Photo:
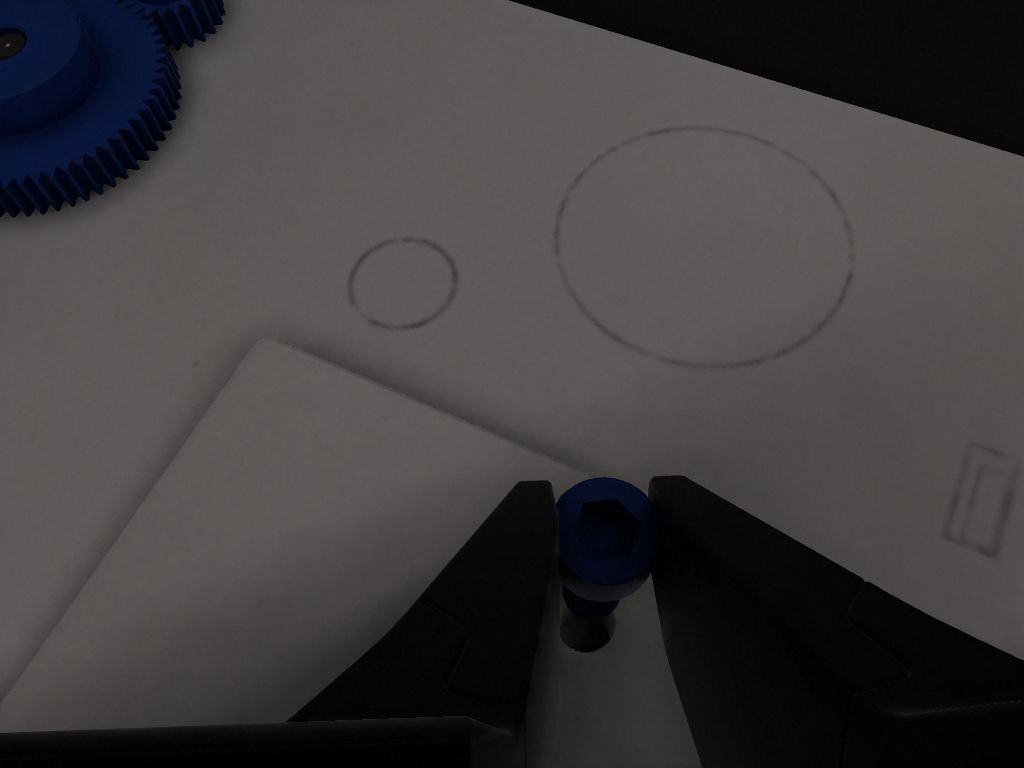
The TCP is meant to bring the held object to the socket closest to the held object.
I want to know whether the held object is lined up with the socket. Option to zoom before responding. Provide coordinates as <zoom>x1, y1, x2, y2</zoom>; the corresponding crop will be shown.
<zoom>520, 490, 720, 690</zoom>
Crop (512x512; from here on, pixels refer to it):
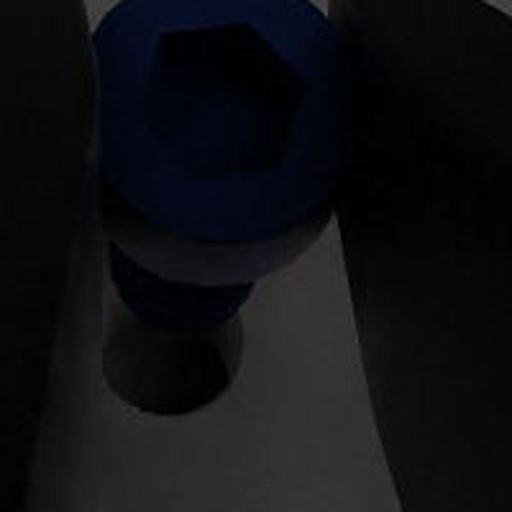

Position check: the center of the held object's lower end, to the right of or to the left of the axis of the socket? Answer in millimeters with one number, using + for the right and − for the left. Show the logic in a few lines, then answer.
Lower end at x=181, y=258, socket at x=166, y=337
Gap along the axis ≈ 12.5 mm
Pushed straight in, it lands at x=175, y=313
Its miss has a component of 9.1 px to the right
Scale that way ≈ 16.6 px/mm
Offset = 9.1 / 16.6 = 0.5 mm
Final answer: 0.5

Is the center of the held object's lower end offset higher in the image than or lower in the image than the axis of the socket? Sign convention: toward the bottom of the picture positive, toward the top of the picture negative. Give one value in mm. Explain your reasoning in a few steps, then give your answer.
Lower end at x=181, y=258, socket at x=166, y=337
Gap along the axis ≈ 12.5 mm
Pushed straight in, it lands at x=175, y=313
Its miss has a component of 24.4 px toward the top of the picture
Scale that way ≈ 16.65 px/mm
Offset = 24.4 / 16.65 = 1.5 mm
Final answer: -1.5

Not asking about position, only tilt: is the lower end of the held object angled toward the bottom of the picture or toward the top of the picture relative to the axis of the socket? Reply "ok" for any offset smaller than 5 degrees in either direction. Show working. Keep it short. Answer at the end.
Lower end at x=181, y=258
20 mm back along its center line: x=207, y=154
If it were straight, that would be at x=195, y=149
The difference has a component of 4.7 px toward the bottom of the picture
At about 20.18 px/mm, that's 4.7 / 20.18 = 0.2 mm
Its back end leans asin(0.2 / 20) = 1° that way, so its lower end points toward the top of the picture
Final answer: ok

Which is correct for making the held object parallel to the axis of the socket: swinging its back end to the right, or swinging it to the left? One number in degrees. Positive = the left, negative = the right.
2

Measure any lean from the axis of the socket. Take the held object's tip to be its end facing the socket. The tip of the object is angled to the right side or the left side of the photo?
It is angled to the left side.

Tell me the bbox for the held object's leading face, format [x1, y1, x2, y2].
[107, 185, 256, 333]

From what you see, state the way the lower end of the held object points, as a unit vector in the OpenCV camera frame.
[0.02, 0.46, 0.89]

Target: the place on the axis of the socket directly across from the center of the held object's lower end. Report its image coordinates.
x=173, y=285
